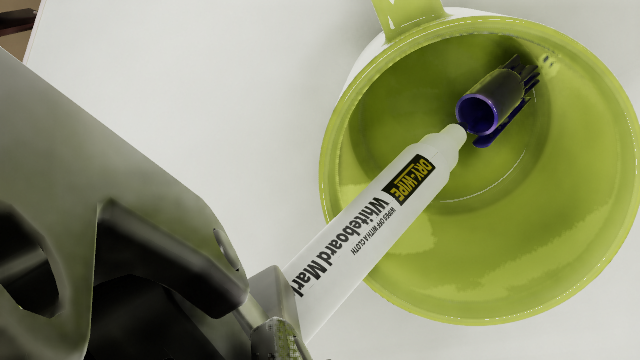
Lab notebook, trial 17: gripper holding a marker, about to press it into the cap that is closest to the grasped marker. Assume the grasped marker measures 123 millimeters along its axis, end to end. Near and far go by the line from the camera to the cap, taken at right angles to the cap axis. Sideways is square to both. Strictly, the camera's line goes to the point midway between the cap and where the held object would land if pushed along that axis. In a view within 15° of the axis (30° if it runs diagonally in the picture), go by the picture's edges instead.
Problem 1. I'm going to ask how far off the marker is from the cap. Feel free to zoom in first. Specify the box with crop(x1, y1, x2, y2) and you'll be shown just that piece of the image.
crop(420, 30, 580, 190)
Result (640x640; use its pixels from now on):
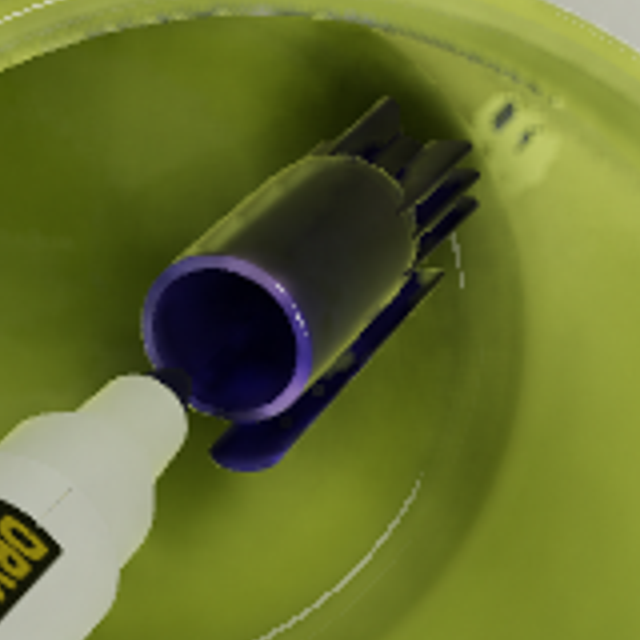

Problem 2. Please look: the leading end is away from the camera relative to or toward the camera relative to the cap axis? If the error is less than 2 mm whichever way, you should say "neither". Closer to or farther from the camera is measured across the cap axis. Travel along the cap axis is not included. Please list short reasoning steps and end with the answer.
Leading end at (181, 375), cap at (223, 340)
Gap along the axis ≈ 18.0 mm
Pushed straight in, it lands at (280, 282)
Its miss has a component of 81.1 px toward the camera
Scale that way ≈ 10.15 px/mm
Offset = 81.1 / 10.15 = 8.0 mm
=> toward

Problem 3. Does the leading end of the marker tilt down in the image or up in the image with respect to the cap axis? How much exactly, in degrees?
2° up

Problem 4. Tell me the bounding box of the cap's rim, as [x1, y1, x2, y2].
[152, 268, 297, 410]

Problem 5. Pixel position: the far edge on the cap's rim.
(177, 384)

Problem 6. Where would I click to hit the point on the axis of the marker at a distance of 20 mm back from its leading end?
(70, 493)

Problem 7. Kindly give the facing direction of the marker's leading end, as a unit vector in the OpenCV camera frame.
[0.55, -0.48, 0.68]

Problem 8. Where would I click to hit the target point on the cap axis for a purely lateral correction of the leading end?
(124, 434)
